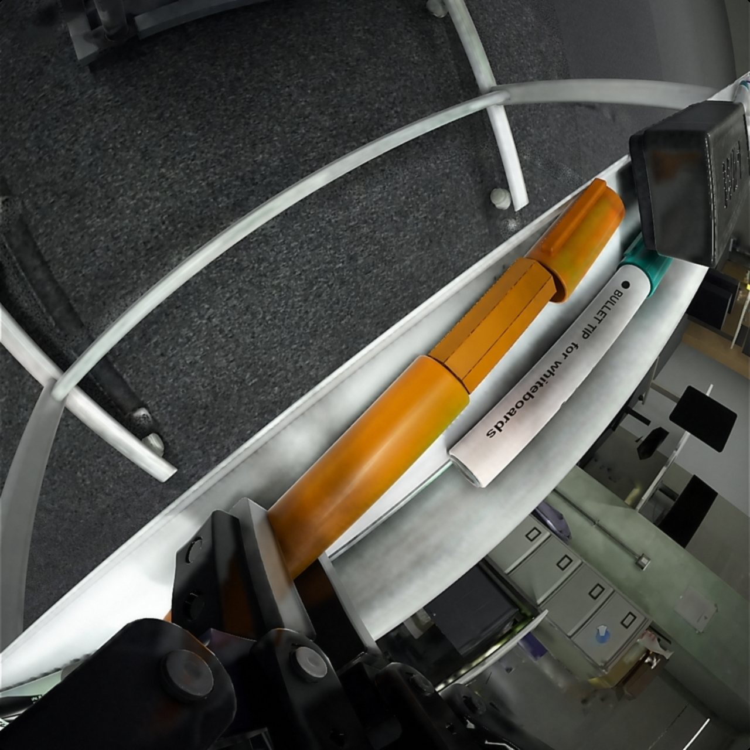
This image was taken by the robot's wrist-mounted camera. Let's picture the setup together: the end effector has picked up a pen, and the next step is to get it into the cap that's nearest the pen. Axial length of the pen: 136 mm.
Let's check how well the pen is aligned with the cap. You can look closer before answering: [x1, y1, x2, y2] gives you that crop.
[410, 200, 640, 430]
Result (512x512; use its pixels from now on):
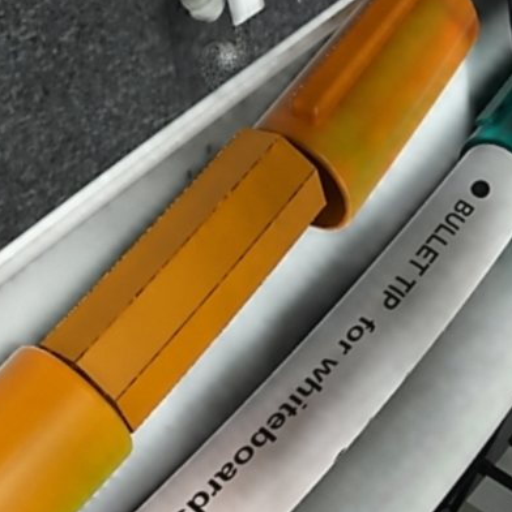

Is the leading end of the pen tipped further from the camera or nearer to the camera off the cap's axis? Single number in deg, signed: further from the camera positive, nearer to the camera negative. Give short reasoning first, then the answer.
If it were straight, the pen would be seen about 61° from end-on
It's seen about 56° from end-on
Its back end leans 61 - 56 = 5° nearer to the camera, so its leading end points further from the camera
Answer: 5

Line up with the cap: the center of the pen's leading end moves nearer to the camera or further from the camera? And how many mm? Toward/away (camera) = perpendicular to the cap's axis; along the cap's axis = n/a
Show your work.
Leading end at (276, 174), cap at (294, 182)
Gap along the axis ≈ 2.3 mm
Pushed straight in, it lands at (287, 161)
Its miss has a component of 10.4 px nearer to the camera
Scale that way ≈ 4.09 px/mm
Offset = 10.4 / 4.09 = 2.5 mm
Answer: 2.5 mm further

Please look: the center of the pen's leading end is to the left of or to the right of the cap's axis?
left

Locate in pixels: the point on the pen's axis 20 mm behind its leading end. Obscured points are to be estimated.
(175, 289)

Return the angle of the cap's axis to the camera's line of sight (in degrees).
60

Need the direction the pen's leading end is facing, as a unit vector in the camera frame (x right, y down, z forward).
[0.69, -0.71, 0.11]

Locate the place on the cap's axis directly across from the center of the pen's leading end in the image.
(284, 194)

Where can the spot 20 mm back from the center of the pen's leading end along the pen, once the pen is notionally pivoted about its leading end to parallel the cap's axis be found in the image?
(172, 294)
